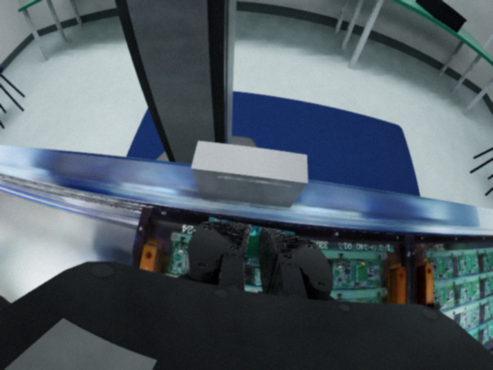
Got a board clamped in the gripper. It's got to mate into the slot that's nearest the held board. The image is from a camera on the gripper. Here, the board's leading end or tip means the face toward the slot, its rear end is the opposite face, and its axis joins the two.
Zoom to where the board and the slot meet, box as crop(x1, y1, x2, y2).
crop(190, 130, 360, 300)
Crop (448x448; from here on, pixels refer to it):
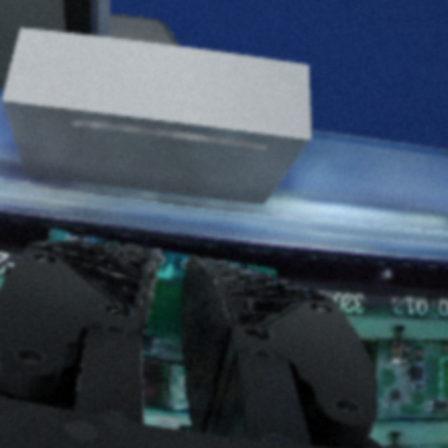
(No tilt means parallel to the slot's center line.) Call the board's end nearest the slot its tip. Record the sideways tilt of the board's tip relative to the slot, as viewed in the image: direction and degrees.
Right, 4°
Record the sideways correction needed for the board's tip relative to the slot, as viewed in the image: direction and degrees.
Left, 4°
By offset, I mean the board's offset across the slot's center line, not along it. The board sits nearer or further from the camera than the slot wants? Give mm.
Nearer, 14.6 mm.
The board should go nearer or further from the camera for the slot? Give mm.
Further, 14.6 mm.
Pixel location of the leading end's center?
[164, 250]
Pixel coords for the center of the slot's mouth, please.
[170, 134]
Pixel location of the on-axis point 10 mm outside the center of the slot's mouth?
[168, 160]
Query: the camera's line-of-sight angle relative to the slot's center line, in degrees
63
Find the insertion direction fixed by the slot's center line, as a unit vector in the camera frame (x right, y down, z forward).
[0.11, -0.89, 0.44]
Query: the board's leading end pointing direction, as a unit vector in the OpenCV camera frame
[0.17, -0.88, 0.45]
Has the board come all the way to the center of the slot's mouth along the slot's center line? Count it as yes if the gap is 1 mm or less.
No
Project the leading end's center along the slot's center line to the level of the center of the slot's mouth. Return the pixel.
[177, 113]
